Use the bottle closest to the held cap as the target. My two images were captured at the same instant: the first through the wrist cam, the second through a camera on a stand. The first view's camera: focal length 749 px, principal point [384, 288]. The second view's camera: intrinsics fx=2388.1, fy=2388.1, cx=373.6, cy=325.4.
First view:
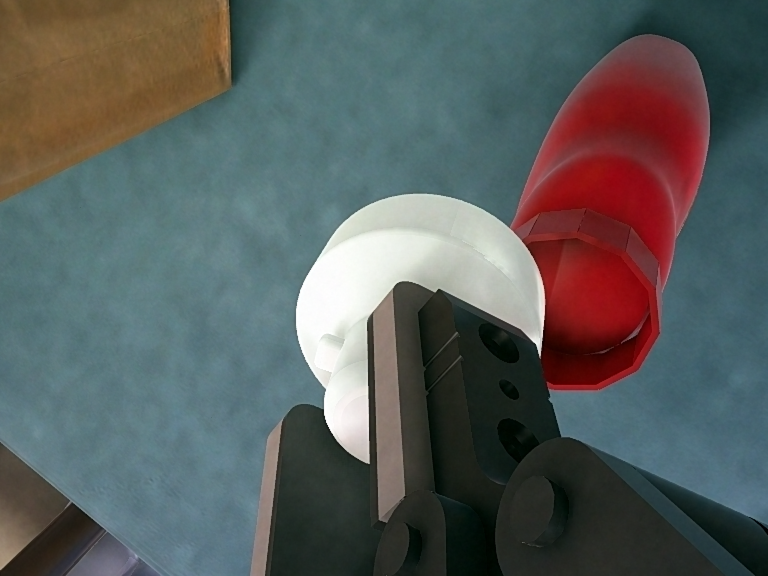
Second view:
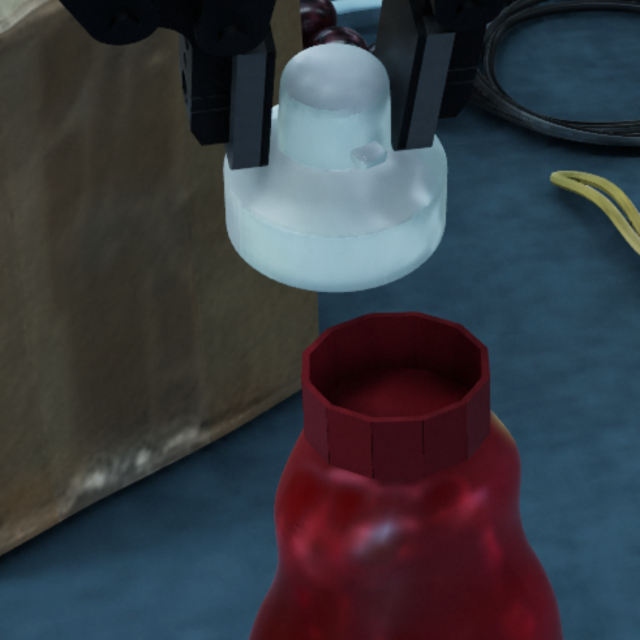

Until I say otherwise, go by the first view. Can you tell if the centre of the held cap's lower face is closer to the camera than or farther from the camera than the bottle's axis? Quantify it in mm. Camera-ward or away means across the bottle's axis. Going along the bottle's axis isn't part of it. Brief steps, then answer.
The first view: leading end at [428, 297], bottle at [564, 315]
The second view: leading end at [335, 220], bottle at [395, 364]
Let g be the gap along the axis, d the offset away from the first view's camera, and s the offset to the right in the first view
s ≈ -24.8 mm
In the first view it looks 3.9 mm out along the axis: 0.48 g + 0.87 d + 0.15 s = 3.9
In the second view it looks 27.9 mm out along the axis: 0.81 g - 0.28 d - 0.52 s = 27.9
Solving: g = 18.1 mm, d = -1.2 mm
Answer: closer, 1.2 mm

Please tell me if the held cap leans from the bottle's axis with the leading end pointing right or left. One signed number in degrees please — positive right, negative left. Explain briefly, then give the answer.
Leading end at [428, 297]
10 mm back along its center line: [418, 327]
If it were straight, that would be at [411, 322]
The difference has a component of 8.0 px right
At about 5.78 px/mm, that's 8.0 / 5.78 = 1.4 mm
Its rear end leans asin(1.4 / 10) = 8° that way, so its leading end points left
Answer: -8

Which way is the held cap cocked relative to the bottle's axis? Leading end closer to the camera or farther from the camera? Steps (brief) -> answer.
If it were straight, the held cap would be seen about 32° from end-on
It's seen about 34° from end-on
Its rear end leans 34 - 32 = 2° farther from the camera, so its leading end points closer to the camera
Answer: closer
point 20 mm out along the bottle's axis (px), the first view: [549, 367]
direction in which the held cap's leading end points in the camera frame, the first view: [0.23, -0.51, 0.83]
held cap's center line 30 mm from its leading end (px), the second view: [334, 95]
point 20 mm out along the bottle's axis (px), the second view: [393, 276]
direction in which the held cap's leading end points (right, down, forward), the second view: [0.00, 0.73, 0.69]
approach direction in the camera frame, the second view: [0.02, 0.82, 0.58]
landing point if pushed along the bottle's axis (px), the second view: [339, 298]
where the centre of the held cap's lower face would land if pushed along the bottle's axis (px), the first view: [454, 258]

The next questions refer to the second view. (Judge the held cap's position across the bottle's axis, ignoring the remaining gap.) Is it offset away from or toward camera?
Away

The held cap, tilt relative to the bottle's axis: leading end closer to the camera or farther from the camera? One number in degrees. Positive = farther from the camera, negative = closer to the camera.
8

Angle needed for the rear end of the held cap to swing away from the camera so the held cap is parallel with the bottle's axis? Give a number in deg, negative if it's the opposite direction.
8
